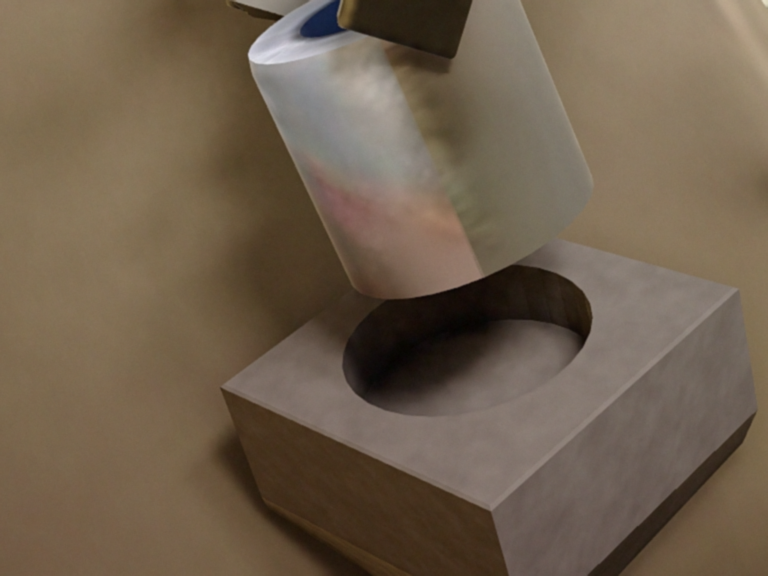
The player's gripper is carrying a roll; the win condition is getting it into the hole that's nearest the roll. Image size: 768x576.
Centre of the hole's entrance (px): (465, 335)
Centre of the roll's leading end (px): (469, 227)
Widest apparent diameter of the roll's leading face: 263 px
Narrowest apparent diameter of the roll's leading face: 96 px
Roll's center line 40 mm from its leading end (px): (395, 60)
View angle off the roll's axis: 68 degrees
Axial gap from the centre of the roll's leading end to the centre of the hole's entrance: 25.9 mm
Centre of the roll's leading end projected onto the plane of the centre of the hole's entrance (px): (494, 325)
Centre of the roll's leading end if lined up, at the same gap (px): (439, 238)
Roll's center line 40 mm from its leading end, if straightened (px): (426, 59)
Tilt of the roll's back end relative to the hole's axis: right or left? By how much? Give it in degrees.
Left, 9 degrees
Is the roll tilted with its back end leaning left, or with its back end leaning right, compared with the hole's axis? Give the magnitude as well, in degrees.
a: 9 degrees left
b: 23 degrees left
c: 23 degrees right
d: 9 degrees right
a
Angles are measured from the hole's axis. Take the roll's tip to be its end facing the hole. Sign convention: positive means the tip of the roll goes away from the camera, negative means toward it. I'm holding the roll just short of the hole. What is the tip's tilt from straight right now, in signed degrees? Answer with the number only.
-8
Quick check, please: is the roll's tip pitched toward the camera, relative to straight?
Yes
